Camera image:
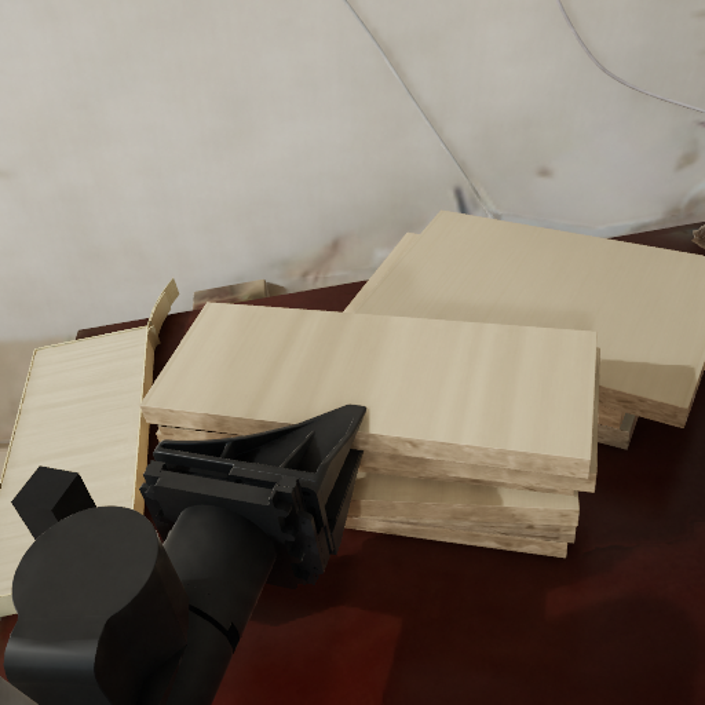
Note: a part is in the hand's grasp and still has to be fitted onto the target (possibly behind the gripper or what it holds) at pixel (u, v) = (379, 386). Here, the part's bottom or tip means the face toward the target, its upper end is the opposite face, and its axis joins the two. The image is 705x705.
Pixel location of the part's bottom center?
[371, 386]

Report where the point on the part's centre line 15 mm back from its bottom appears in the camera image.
[368, 370]

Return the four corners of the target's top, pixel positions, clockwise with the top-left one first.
[219, 322], [601, 347], [597, 474], [156, 426]

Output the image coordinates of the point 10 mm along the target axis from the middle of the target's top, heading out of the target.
[377, 375]

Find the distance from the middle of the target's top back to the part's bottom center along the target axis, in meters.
0.0039 m

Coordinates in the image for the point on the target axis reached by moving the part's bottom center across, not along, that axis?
[378, 382]

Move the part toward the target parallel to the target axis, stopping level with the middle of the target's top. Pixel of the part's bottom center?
[371, 391]

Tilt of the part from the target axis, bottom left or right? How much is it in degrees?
left, 1°

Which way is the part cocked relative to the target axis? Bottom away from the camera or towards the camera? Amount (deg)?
0°

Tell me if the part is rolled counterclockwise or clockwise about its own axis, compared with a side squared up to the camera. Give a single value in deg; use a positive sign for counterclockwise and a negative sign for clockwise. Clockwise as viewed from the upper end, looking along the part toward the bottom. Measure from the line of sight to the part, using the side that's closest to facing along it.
-20
